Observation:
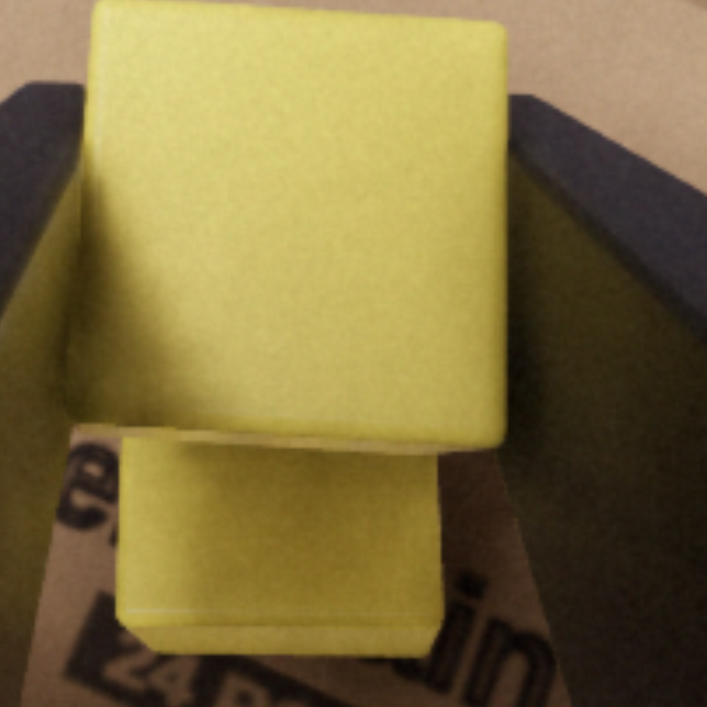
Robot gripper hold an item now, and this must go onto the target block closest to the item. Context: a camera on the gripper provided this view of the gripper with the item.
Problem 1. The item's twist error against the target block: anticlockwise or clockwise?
The twist error is clockwise.
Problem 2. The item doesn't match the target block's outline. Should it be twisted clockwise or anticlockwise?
anticlockwise
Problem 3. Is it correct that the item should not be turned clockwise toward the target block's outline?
Yes
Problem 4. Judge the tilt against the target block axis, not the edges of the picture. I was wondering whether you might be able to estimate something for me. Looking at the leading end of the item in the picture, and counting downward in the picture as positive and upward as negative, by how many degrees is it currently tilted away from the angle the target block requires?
-10°
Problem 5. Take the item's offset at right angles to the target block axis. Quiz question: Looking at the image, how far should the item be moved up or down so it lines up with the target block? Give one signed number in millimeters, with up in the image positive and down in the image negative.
-10.5 mm
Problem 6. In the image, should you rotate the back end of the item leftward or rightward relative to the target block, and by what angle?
Leftward, 8°
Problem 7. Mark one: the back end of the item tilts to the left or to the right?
right
